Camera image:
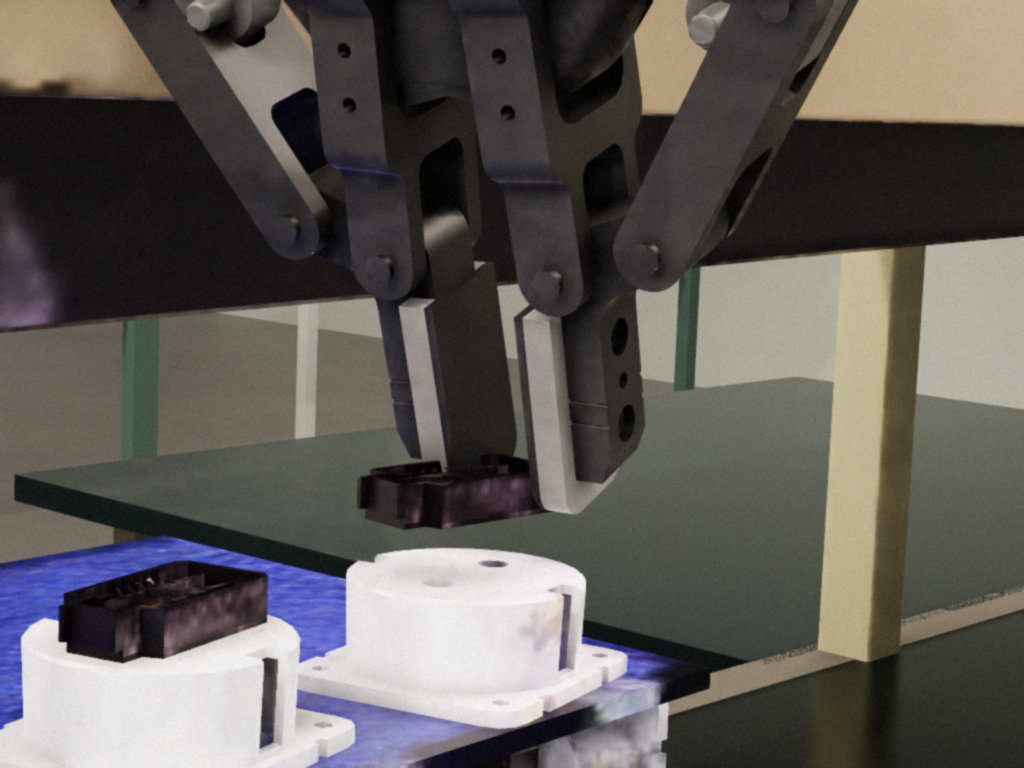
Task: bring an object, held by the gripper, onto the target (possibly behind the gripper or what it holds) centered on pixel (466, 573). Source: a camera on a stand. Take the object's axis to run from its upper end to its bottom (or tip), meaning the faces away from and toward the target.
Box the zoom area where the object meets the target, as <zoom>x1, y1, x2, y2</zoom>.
<zoom>290, 280, 770, 760</zoom>
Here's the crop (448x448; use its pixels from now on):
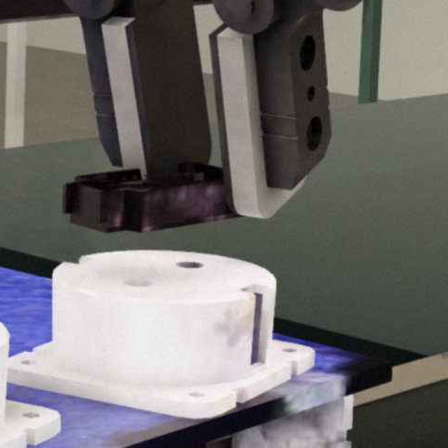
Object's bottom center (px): (156, 216)
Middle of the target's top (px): (164, 273)
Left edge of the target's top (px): (51, 269)
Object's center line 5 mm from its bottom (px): (157, 189)
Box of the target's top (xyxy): [53, 249, 276, 300]
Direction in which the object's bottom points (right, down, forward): [-0.04, 0.99, 0.15]
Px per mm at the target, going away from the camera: 1.2
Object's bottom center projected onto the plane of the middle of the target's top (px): (154, 276)
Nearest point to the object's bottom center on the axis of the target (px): (166, 214)
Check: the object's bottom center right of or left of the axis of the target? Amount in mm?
2 mm left
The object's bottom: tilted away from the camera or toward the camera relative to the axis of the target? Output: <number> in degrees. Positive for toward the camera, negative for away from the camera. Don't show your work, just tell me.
-0.7
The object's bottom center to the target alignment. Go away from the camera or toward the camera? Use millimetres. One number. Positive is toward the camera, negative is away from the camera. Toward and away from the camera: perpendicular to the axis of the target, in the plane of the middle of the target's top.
-3
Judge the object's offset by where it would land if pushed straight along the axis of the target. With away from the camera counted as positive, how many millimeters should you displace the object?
3 mm
